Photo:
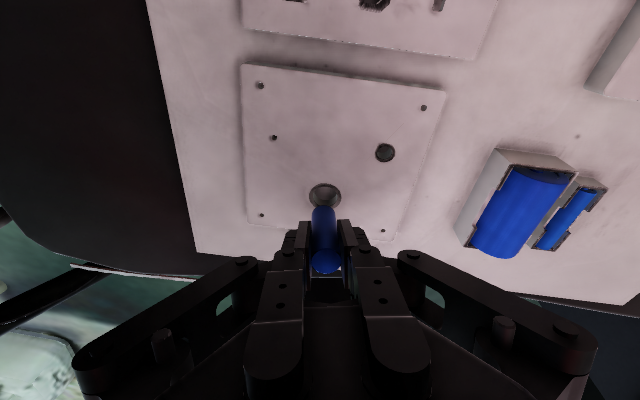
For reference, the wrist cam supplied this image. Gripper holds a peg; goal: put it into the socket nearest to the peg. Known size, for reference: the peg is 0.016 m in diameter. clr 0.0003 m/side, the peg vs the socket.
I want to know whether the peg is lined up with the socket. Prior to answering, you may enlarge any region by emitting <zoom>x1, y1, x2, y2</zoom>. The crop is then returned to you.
<zoom>280, 150, 410, 280</zoom>
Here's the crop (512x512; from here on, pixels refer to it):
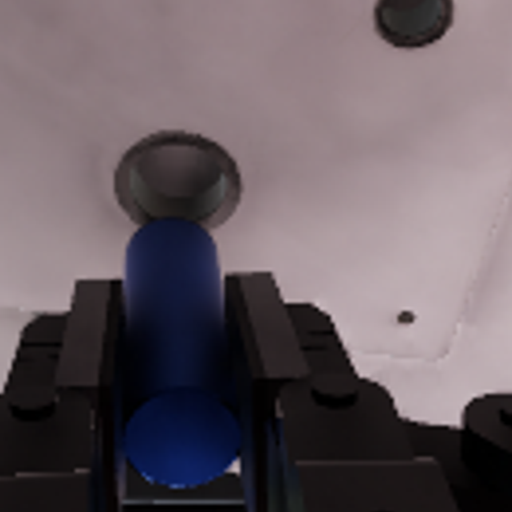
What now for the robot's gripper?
Swing the peg's back end 4 deg to the left and 10 deg away from the viewer, pivoting on its leading end. Move the peg 7.7 mm toward the viewer. Then slide it straight in.
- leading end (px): (171, 257)
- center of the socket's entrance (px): (177, 185)
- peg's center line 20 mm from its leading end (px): (174, 319)
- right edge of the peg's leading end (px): (217, 259)
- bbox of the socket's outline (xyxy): [129, 144, 226, 224]
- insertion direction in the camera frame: [0.06, -0.57, 0.82]
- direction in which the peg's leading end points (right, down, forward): [-0.02, -0.42, 0.91]
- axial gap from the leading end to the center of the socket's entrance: 10.7 mm
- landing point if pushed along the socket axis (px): (174, 221)
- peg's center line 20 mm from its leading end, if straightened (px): (164, 336)
